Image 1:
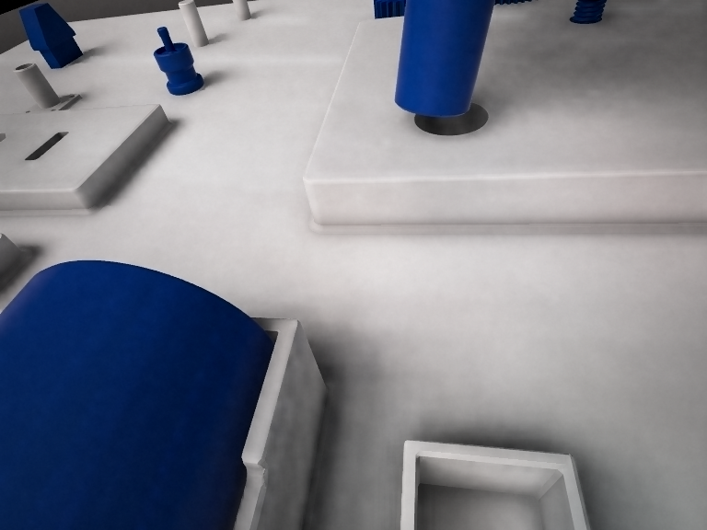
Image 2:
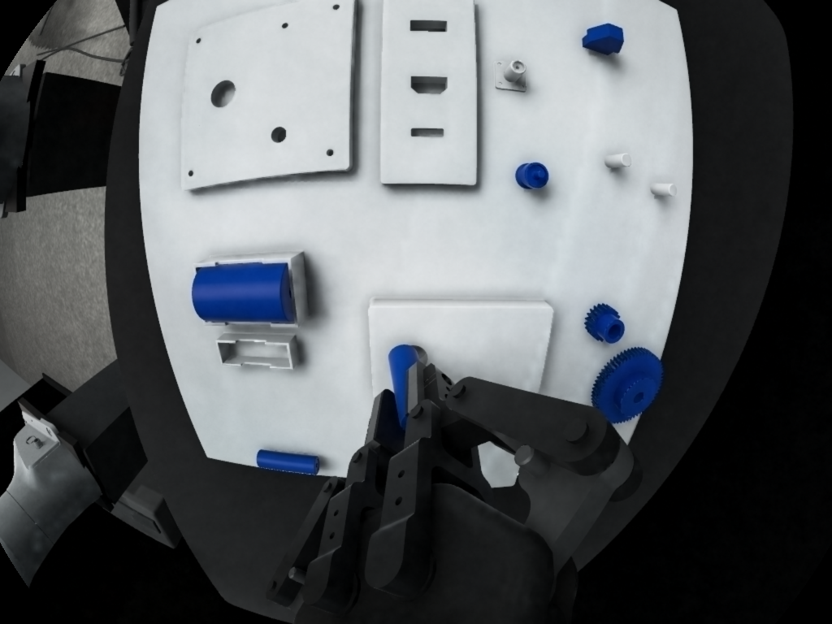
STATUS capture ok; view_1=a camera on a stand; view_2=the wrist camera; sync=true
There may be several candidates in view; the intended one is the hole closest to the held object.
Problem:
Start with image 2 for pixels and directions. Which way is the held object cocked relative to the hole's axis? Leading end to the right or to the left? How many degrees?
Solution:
10° left
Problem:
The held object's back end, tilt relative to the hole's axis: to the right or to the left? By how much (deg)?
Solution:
10° right
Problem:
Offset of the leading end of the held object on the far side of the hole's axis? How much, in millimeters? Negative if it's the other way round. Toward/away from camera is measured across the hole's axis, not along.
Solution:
-4.4
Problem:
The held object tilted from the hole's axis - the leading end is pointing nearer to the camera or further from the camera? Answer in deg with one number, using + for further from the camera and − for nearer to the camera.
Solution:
-9
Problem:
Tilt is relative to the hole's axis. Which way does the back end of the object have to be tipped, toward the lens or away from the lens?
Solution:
Toward the lens
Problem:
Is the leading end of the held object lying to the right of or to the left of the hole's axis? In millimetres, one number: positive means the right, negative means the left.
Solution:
-5.8
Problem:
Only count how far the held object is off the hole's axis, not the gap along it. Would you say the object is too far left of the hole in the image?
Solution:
Yes
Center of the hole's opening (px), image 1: (450, 116)
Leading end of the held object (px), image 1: (431, 105)
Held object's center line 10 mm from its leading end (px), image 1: (440, 54)
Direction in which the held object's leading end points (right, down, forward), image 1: [-0.06, 0.78, 0.62]
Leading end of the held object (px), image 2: (402, 356)
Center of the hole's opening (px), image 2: (413, 358)
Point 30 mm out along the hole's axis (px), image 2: (412, 387)
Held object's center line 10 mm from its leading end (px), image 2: (405, 367)
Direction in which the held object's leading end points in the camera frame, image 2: [-0.17, -0.49, 0.86]
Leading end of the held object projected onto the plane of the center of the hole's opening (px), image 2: (403, 351)
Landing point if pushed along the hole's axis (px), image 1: (430, 129)
